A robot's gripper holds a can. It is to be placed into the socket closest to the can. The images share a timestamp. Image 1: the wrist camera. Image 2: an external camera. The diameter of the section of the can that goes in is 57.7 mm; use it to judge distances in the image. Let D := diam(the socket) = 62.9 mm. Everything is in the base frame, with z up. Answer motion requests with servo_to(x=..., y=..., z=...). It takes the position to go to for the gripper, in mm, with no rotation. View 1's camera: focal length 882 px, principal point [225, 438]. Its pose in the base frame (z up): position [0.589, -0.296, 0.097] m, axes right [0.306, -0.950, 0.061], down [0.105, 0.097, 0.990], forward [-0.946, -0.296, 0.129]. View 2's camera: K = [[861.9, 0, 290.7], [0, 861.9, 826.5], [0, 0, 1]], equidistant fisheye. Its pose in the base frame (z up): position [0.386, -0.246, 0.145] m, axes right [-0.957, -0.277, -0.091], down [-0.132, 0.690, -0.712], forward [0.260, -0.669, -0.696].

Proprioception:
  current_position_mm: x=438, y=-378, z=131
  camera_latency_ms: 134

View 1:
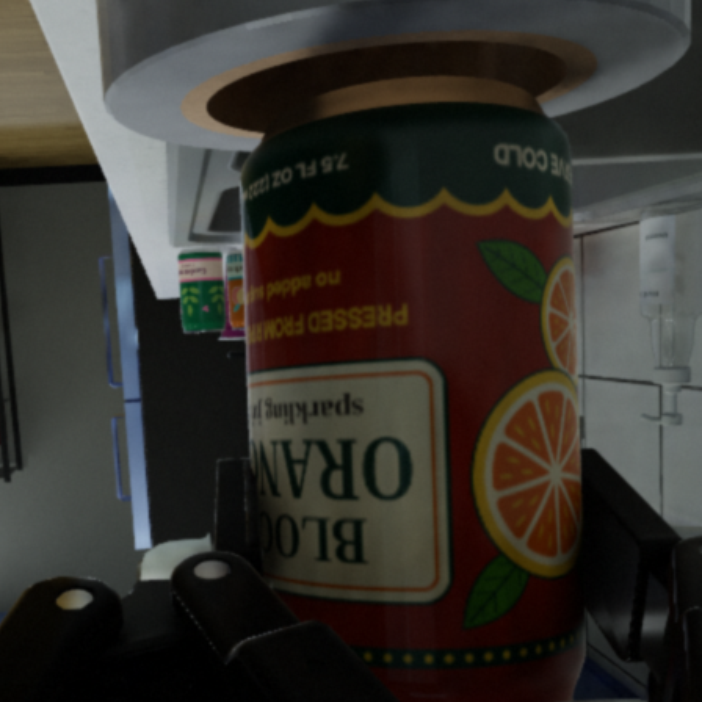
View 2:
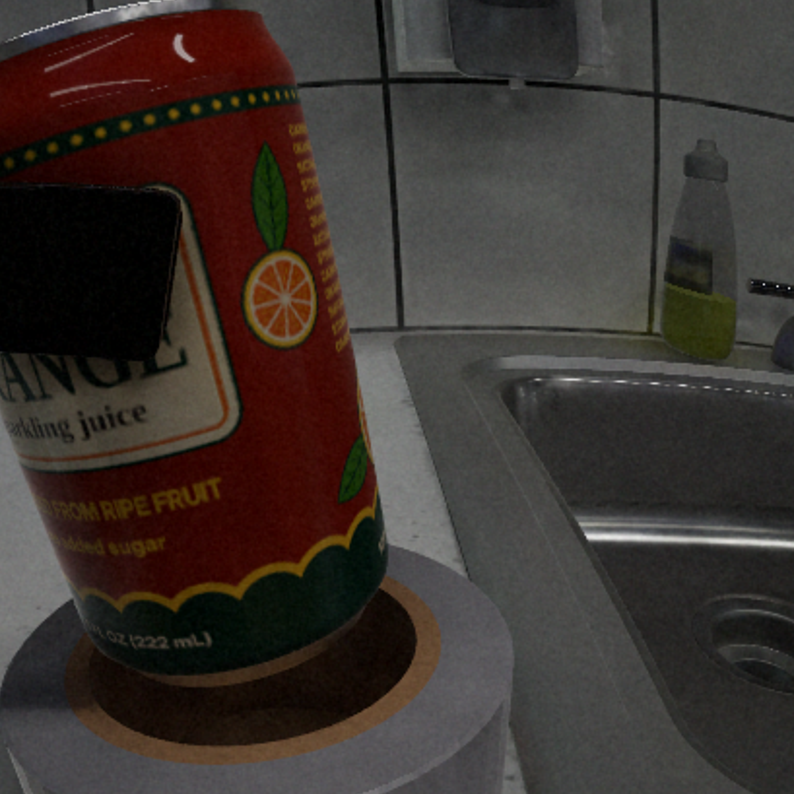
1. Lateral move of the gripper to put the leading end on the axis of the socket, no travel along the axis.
servo_to(x=437, y=-375, z=131)
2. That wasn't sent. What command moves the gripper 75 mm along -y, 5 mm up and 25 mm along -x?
servo_to(x=413, y=-453, z=136)
